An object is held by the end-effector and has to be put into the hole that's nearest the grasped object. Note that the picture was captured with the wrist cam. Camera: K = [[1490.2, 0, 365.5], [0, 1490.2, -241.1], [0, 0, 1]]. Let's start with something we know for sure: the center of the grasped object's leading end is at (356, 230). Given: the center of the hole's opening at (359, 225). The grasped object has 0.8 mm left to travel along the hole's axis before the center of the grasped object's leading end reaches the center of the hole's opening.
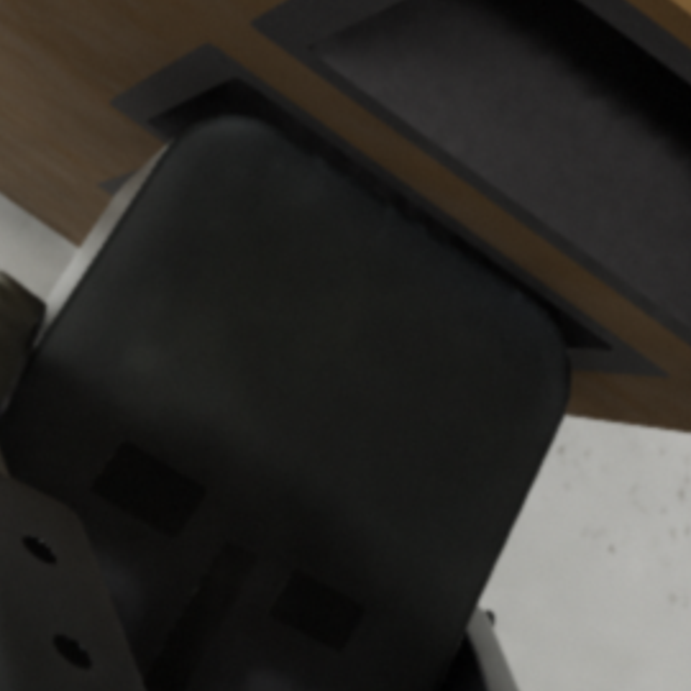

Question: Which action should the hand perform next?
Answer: Roll the object 5° clockwise, as seen from its tail end. Then guide it straight in.
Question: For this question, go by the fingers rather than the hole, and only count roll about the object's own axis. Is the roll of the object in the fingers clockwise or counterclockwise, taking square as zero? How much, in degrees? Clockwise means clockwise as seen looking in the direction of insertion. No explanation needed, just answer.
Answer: 1° counterclockwise
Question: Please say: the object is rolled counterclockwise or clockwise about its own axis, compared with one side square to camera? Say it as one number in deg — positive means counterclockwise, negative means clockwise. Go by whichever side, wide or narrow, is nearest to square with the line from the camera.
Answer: -11
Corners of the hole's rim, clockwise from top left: (143, 119), (237, 75), (619, 351), (454, 341)
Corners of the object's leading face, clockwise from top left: (179, 154), (248, 99), (574, 323), (443, 336)
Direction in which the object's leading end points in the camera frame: [0.50, -0.73, 0.47]
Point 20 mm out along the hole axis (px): (266, 389)
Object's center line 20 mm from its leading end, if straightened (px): (263, 396)
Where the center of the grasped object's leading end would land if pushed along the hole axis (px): (360, 224)
